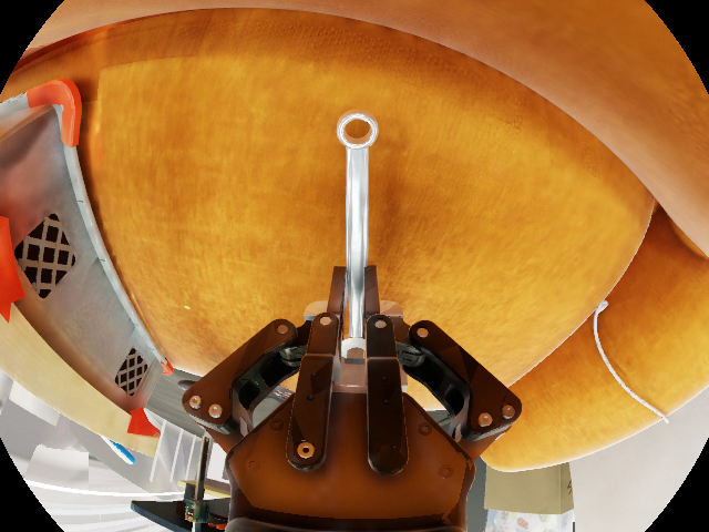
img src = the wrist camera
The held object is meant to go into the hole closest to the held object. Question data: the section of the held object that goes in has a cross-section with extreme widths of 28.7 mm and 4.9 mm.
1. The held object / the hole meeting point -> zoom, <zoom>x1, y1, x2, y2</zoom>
<zoom>270, 250, 440, 420</zoom>
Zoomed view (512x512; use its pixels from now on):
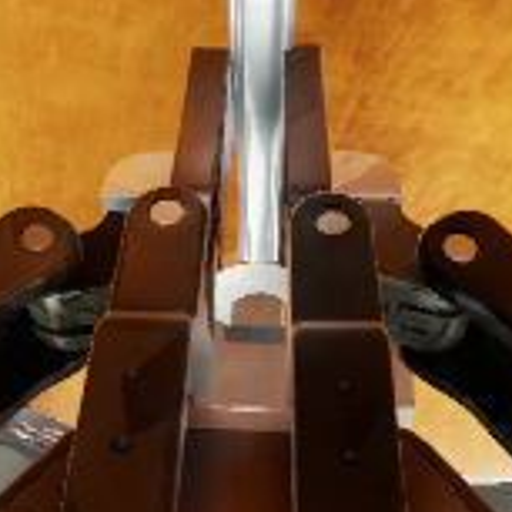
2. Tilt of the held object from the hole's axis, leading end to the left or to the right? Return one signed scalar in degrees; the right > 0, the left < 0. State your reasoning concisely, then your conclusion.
Leading end at (259, 321)
50 mm back along its center line: (260, 186)
If it were straight, that would be at (254, 216)
The difference has a component of 6.9 px to the right
At about 4.82 px/mm, that's 6.9 / 4.82 = 1.4 mm
Its back end leans asin(1.4 / 50) = 2° that way, so its leading end points to the left
=> -2
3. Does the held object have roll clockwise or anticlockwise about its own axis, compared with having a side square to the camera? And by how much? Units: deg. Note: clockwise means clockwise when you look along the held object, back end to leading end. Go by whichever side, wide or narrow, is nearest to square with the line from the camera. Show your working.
Across its leading end, its midline runs from (227, 321) to (291, 320)
Square to the camera, that would run from (227, 320) to (292, 321)
So it's rolled about 2° anticlockwise
=> 2° anticlockwise
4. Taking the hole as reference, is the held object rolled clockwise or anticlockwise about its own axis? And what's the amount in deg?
3° anticlockwise
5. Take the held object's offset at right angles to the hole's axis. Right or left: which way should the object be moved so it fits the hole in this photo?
right
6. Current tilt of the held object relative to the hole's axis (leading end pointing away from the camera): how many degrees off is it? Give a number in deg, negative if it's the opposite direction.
-9
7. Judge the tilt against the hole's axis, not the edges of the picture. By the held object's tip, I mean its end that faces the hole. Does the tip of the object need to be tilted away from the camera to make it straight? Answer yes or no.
yes
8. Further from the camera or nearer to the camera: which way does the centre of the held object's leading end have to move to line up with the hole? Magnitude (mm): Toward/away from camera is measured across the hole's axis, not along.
9.3 mm further
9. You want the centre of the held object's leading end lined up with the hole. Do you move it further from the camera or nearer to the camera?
further
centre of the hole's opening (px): (274, 334)
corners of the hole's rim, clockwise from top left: (223, 325), (324, 326), (325, 344), (222, 342)
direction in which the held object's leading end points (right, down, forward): [0.00, 0.81, 0.59]
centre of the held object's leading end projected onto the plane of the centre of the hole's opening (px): (261, 364)
